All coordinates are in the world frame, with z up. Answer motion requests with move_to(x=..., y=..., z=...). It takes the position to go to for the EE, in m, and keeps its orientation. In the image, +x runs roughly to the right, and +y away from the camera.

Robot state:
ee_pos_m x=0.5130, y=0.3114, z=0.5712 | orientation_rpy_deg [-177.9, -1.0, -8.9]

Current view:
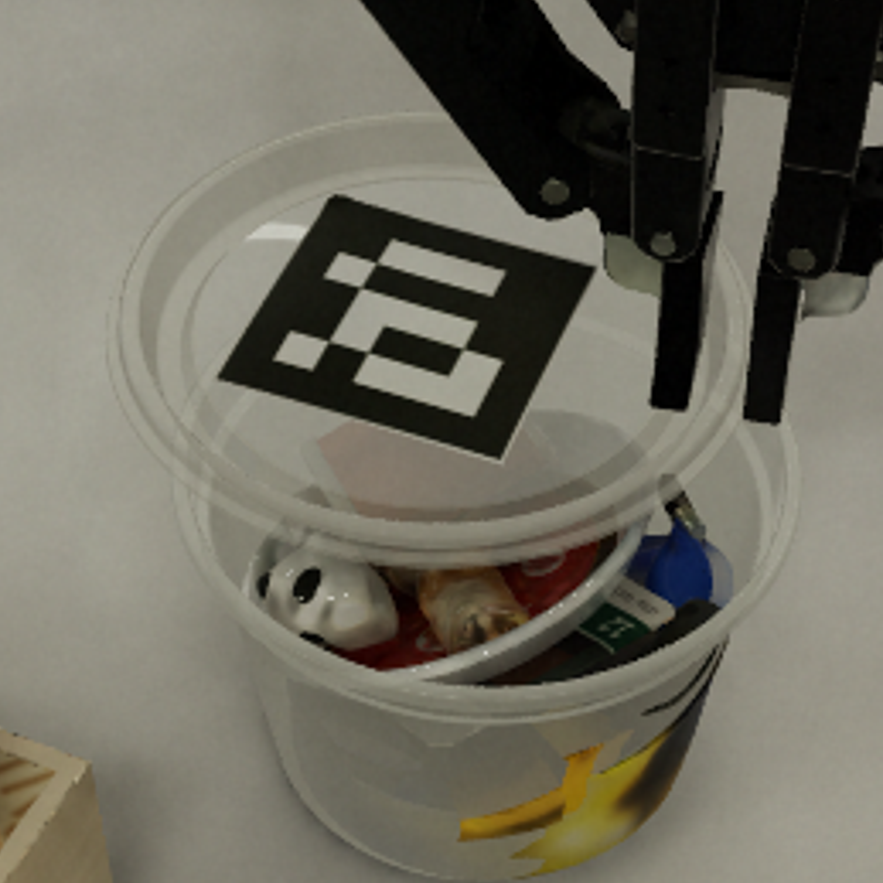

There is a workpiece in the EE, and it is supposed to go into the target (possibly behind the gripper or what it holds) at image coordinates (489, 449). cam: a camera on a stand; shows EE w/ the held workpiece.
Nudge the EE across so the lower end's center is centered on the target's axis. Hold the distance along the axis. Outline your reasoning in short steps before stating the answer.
Now at x=0.5130, y=0.3114, z=0.5712
Move by x=0.0117, y=-0.0205, z=0.0000
x: 0.5130 + 0.0117 = 0.5247
y: 0.3114 - 0.0205 = 0.2909
z: 0.5712 + 0.0000 = 0.5712
So: move_to(x=0.5247, y=0.2909, z=0.5712)
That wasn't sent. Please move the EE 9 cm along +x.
move_to(x=0.6030, y=0.3114, z=0.5712)
